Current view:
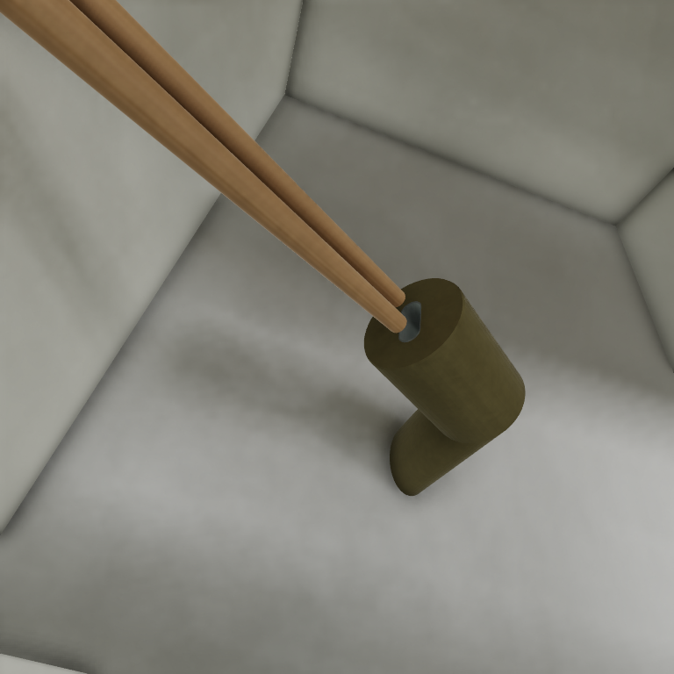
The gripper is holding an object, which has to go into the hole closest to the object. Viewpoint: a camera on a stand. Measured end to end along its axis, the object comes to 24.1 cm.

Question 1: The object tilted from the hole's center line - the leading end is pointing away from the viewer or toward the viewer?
away
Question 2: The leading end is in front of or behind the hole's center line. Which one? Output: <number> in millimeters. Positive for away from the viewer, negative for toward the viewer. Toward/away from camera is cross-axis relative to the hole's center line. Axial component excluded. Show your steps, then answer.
Leading end at [399, 313], hole at [410, 321]
Gap along the axis ≈ 8.7 mm
Pushed straight in, it lands at [417, 333]
Its miss has a component of 14.1 px toward the viewer
Scale that way ≈ 2.4 px/mm
Offset = 14.1 / 2.4 = 5.9 mm
=> -5.9
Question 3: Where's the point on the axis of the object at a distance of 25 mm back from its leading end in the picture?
[339, 258]
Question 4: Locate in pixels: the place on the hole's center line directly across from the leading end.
[392, 301]
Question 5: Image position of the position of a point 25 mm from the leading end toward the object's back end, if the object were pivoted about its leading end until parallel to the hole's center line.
[339, 243]
